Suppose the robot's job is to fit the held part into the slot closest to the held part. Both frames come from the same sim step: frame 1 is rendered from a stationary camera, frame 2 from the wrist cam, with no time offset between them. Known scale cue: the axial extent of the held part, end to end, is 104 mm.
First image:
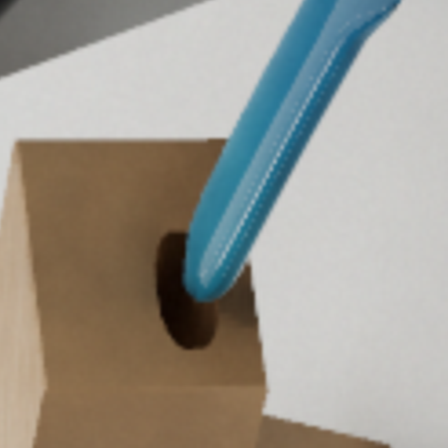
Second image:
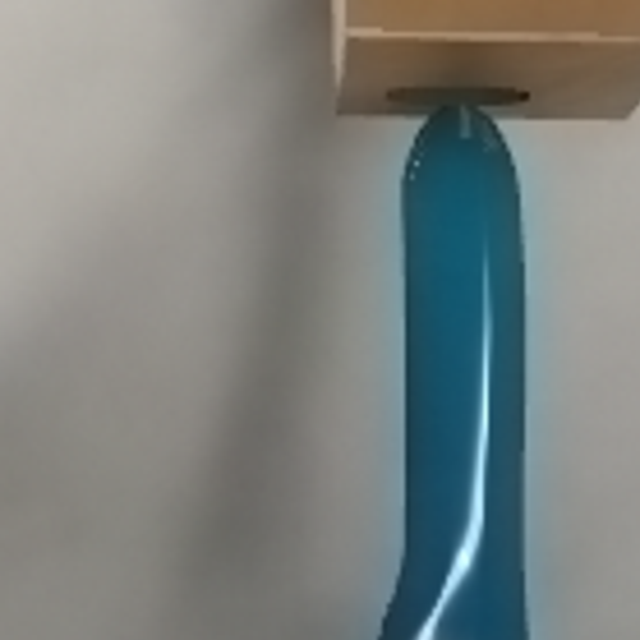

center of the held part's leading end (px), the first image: x=193, y=283
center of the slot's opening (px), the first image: x=186, y=290
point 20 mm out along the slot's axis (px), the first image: x=213, y=163
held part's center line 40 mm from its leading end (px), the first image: x=331, y=25
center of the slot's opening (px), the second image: x=457, y=96
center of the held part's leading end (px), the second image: x=459, y=106
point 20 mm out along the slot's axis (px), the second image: x=463, y=297
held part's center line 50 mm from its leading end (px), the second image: x=465, y=610
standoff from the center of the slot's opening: 0.8 mm
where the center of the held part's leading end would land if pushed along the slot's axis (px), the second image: x=458, y=98
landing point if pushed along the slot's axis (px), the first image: x=192, y=288
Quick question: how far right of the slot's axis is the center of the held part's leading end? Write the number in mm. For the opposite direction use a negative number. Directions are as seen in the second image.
0.1
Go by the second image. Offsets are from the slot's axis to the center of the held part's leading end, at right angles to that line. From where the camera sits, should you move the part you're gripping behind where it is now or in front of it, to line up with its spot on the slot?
In front
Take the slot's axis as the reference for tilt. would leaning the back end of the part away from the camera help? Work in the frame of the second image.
no
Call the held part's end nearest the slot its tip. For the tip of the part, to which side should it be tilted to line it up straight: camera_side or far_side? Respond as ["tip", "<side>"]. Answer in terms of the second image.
["tip", "far_side"]
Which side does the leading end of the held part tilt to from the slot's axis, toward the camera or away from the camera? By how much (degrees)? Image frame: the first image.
toward, 4 degrees
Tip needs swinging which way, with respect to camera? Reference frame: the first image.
Away from the camera.
